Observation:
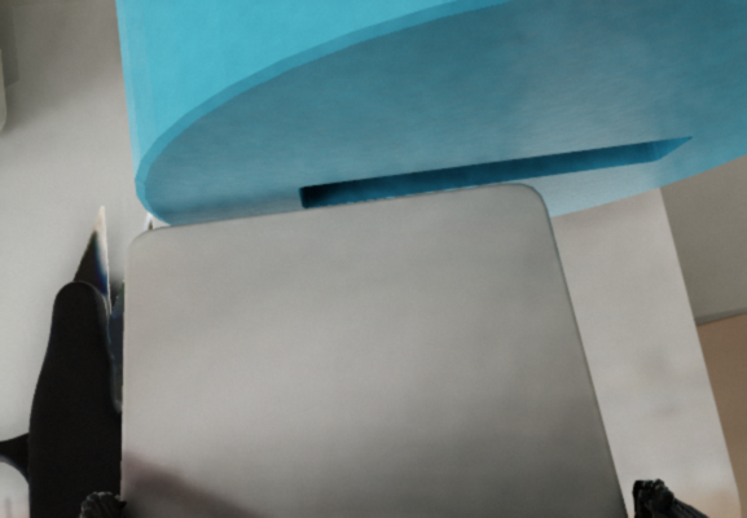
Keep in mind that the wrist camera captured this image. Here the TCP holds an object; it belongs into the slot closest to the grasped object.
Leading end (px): (340, 219)
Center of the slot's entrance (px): (495, 172)
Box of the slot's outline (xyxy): [297, 135, 695, 208]
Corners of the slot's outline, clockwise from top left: (297, 187), (695, 135), (657, 161), (302, 208)
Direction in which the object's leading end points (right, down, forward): [-0.15, -0.91, 0.38]
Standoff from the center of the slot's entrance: 4 mm
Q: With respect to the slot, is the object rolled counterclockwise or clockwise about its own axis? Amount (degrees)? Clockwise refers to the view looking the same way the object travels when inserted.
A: Counterclockwise, 3°
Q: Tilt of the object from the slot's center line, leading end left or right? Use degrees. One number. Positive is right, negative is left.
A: 0
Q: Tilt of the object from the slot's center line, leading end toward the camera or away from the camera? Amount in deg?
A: Away, 14°
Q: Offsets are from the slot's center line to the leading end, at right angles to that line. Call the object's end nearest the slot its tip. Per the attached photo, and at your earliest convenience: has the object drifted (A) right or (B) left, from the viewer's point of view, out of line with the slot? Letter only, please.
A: B
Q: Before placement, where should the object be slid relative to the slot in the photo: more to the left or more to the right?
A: It should be slid more to the right.
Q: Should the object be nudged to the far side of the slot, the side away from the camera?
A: Yes
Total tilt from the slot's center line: 14°
